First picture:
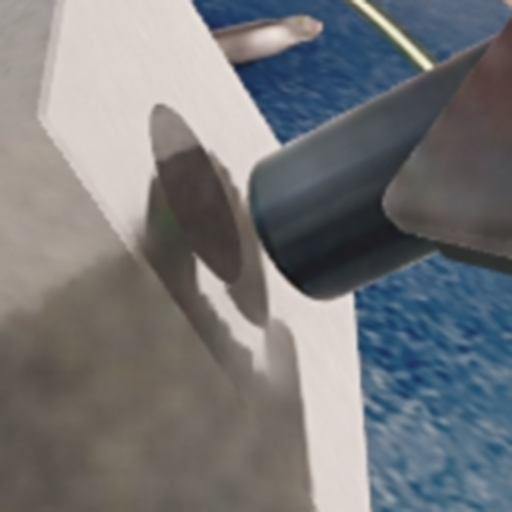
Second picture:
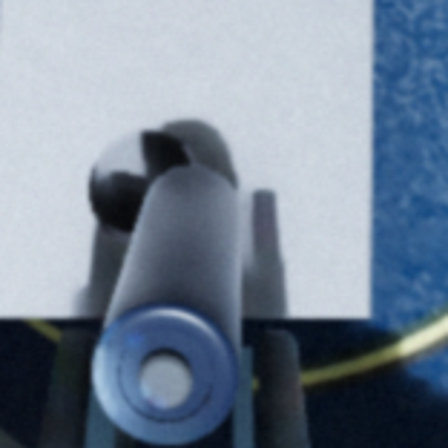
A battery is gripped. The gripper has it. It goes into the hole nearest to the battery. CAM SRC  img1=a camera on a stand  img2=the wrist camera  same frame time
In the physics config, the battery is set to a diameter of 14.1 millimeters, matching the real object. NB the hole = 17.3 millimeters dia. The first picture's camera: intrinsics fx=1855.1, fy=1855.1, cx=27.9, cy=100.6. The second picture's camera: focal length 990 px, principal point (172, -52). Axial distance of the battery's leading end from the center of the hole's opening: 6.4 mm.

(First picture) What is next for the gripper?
Swing the battery's rear end 4 degrees down in the image and 14 degrees farther from the camera, pivoting on its leading end. Shift the battery 6.4 mm up in the image and 1.3 mm closer to the camera. Then push it straight in.

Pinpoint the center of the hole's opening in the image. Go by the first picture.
(196, 192)

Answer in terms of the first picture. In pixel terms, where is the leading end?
(293, 231)

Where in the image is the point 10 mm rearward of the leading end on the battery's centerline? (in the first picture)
(385, 185)

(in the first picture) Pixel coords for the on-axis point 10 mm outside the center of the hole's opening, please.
(297, 150)

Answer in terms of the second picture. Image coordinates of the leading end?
(192, 212)

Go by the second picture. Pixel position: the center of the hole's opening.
(146, 188)

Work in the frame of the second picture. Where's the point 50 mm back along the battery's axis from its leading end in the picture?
(163, 381)

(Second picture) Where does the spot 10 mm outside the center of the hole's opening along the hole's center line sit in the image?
(153, 198)

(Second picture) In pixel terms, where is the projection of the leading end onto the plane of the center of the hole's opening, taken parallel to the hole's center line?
(186, 205)

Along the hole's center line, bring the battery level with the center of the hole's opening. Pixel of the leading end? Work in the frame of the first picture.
(228, 257)

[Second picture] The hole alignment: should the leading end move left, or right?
left

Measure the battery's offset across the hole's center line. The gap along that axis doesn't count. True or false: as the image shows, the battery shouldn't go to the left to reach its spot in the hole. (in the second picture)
False
